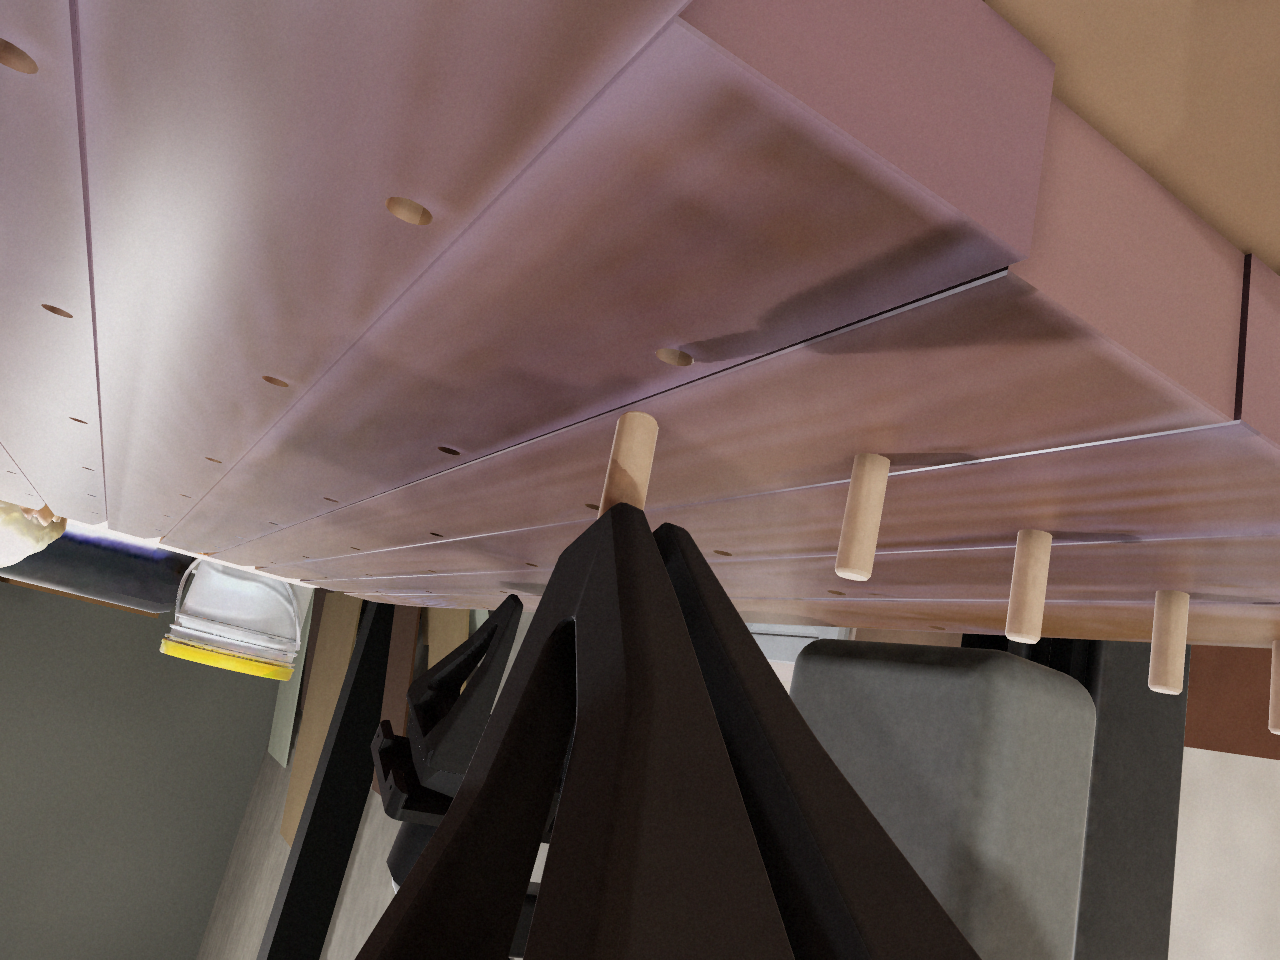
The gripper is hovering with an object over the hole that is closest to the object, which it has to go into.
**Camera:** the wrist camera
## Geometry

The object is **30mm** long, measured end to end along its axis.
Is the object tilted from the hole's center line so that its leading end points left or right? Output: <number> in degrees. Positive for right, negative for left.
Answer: -3
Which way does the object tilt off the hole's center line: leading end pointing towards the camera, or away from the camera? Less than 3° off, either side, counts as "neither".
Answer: away
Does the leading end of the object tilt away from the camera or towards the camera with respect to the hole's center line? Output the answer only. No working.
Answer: away
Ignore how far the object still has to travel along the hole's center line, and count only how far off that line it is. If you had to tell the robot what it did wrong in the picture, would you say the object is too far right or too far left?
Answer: I'd say it's too far left.
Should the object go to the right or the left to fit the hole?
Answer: It should go to the right.
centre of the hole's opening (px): (674, 357)
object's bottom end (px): (639, 419)
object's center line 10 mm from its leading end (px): (626, 484)
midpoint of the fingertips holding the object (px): (623, 537)
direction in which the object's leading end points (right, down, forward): [0.17, -0.89, 0.43]
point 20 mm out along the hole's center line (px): (641, 495)
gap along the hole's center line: 9.2 mm
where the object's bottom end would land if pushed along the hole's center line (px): (654, 359)
